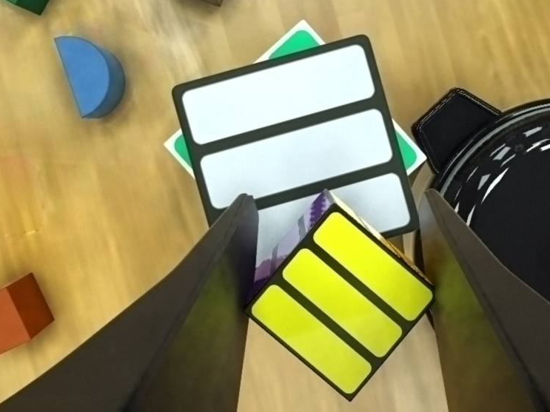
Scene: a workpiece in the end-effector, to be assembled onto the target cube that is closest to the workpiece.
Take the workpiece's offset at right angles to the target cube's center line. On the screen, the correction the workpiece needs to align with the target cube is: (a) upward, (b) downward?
(a) upward
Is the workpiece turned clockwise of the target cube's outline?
No.
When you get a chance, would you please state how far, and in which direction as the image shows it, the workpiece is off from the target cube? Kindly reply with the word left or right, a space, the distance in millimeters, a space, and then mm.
right 8.6 mm
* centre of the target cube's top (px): (296, 158)
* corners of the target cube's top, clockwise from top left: (169, 86), (368, 32), (422, 229), (225, 286)
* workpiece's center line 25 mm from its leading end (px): (340, 297)
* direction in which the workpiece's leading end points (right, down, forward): [-0.03, 0.00, 1.00]
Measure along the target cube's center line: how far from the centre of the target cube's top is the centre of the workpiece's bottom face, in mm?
Can't tell exactly from nearly end-on: roughly 0 to 11 mm. A side view would help.
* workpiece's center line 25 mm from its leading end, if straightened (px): (340, 298)
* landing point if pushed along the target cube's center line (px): (329, 259)
